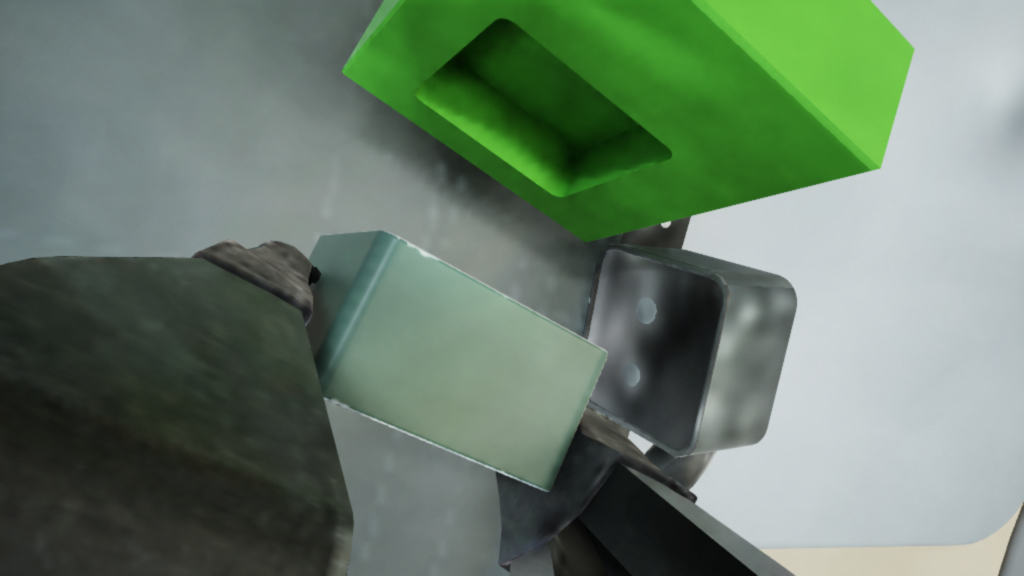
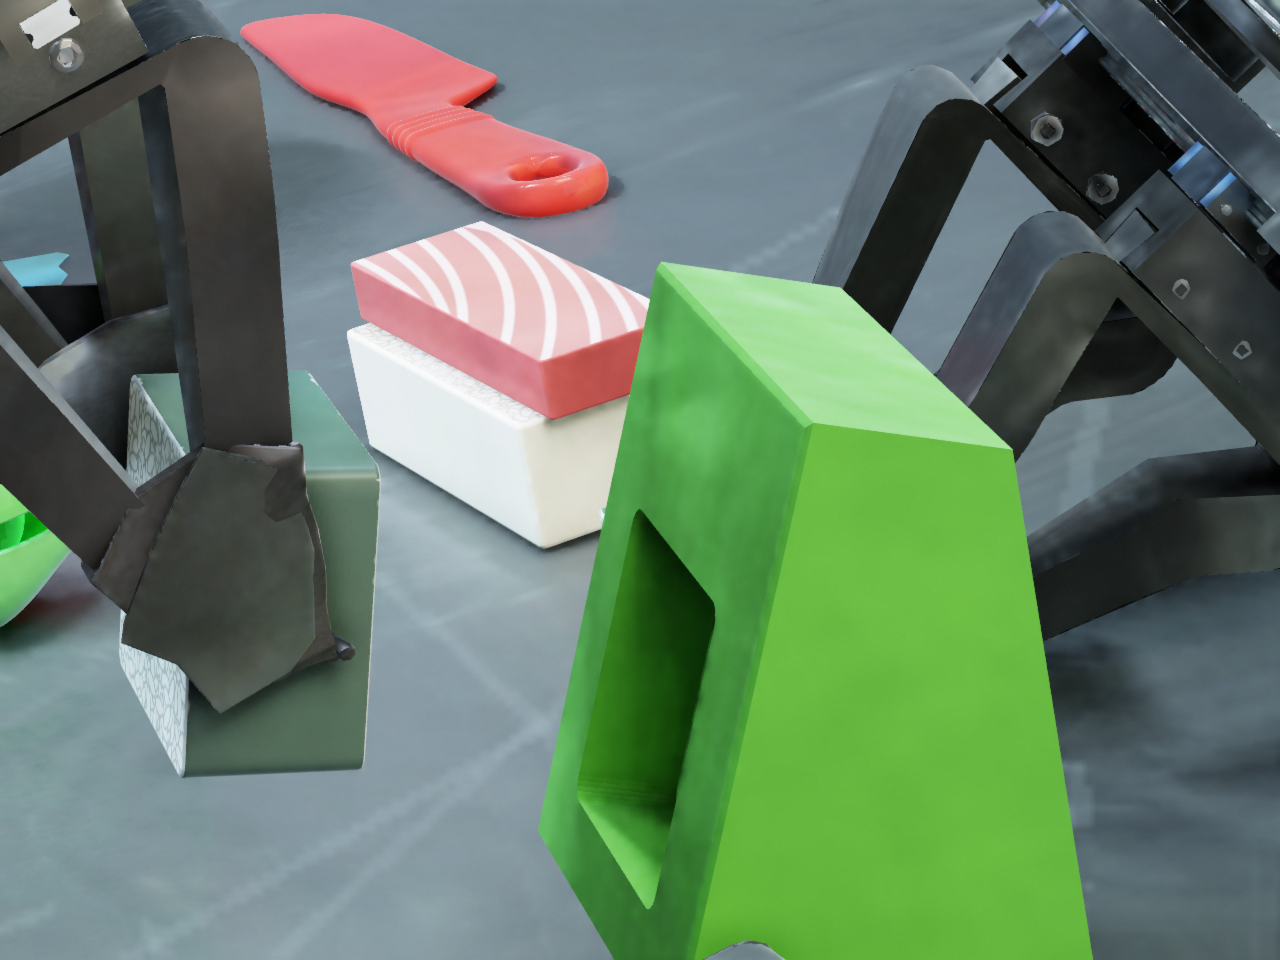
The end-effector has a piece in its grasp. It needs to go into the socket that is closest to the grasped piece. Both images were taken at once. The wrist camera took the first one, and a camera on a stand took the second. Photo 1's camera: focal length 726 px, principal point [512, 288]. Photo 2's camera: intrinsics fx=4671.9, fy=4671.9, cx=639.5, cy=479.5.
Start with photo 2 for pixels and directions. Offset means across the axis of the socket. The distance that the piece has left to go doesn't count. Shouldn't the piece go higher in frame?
No
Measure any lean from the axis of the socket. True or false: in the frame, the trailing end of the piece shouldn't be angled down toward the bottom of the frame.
True
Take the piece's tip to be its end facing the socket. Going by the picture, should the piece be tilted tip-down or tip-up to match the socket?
tip-down
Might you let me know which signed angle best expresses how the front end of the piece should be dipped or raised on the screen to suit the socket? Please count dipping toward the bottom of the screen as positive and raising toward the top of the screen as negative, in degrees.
+9°
